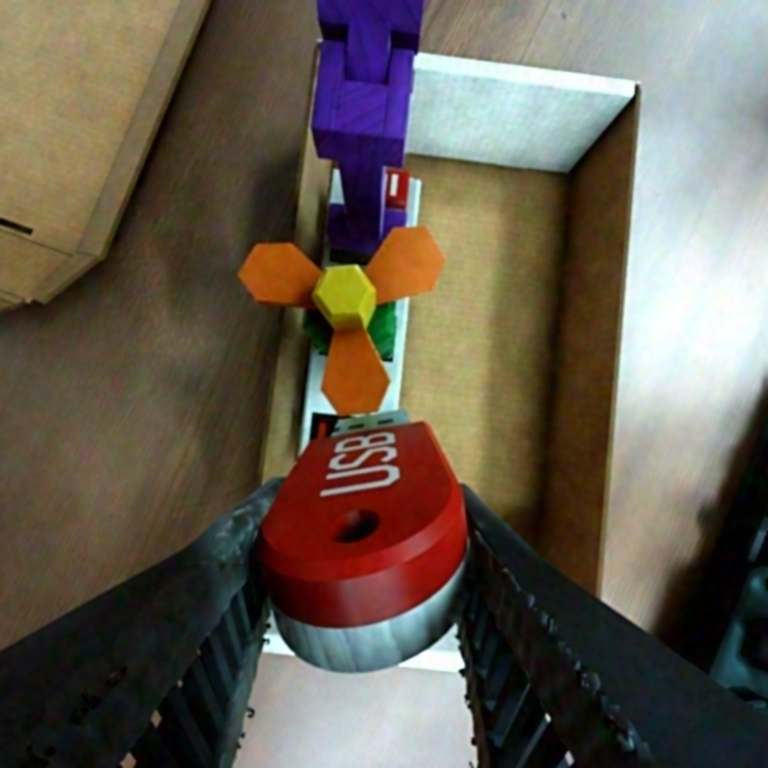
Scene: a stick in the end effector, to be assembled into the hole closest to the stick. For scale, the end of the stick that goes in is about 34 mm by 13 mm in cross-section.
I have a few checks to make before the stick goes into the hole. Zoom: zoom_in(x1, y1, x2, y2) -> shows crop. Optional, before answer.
zoom_in(170, 340, 510, 680)
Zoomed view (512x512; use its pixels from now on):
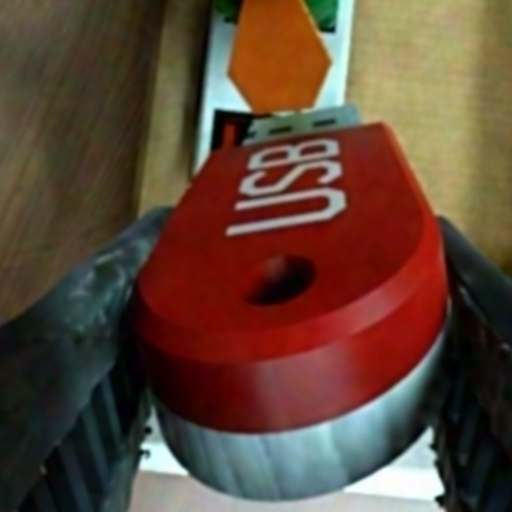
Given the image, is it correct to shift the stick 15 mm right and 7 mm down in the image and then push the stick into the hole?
No. That move goes the wrong way. Tilt the stick's rear end 13 deg up in the image, pivoting on its leading end. Turn it 16 deg clockwise, as seen from its rear end. Shift the stick 15 mm left and 7 mm down in the image. Then guide it straight in.
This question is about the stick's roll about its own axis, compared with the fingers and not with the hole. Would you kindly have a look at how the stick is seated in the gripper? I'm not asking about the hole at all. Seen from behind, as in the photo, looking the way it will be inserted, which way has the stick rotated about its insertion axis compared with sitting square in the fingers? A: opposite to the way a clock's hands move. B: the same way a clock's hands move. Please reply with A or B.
A
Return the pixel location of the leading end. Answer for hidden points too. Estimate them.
[307, 129]
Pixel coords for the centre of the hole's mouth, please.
[267, 143]
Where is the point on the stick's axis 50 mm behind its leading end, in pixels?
[303, 195]
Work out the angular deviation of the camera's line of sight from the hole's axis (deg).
8 deg
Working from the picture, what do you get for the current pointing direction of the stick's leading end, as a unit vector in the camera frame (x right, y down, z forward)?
[-0.01, -0.17, 0.98]
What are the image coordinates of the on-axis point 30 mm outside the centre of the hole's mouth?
[258, 154]
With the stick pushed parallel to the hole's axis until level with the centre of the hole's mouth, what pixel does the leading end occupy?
[308, 123]
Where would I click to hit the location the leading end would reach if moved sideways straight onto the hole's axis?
[260, 151]
